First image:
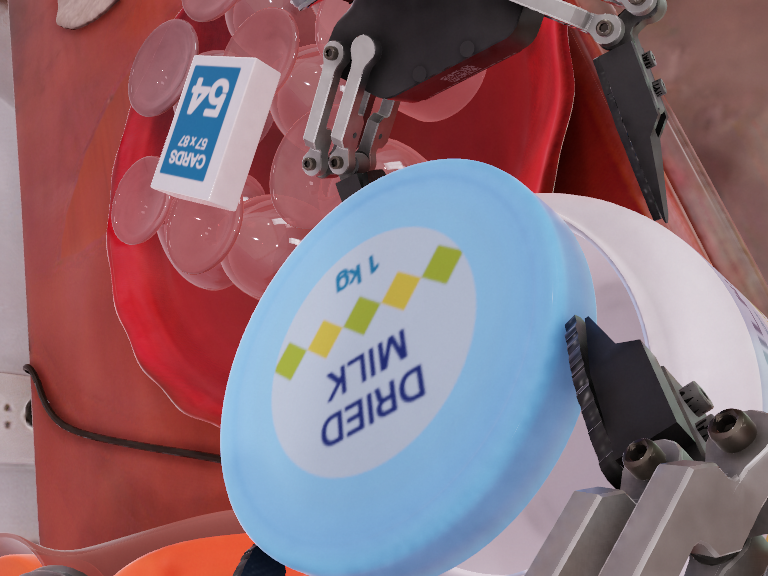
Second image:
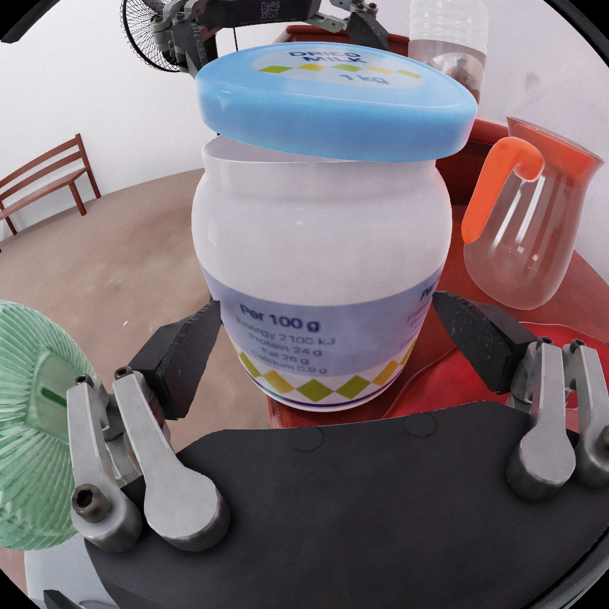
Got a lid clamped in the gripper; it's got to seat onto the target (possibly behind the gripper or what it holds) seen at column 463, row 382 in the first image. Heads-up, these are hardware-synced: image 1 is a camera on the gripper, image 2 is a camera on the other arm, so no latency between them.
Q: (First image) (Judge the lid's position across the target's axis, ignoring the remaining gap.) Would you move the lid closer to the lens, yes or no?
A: Yes
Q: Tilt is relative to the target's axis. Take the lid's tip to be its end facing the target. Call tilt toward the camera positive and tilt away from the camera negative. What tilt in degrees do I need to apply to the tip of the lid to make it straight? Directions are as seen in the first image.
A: -11°
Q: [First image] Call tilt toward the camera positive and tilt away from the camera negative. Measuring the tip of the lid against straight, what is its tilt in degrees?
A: +11°
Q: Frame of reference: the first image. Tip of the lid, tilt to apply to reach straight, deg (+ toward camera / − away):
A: -11°
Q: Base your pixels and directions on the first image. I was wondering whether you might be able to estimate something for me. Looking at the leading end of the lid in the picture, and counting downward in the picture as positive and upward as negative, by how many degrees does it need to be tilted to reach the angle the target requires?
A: -13°
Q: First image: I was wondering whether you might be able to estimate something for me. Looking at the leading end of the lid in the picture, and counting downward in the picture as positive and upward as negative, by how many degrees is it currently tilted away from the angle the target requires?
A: +13°
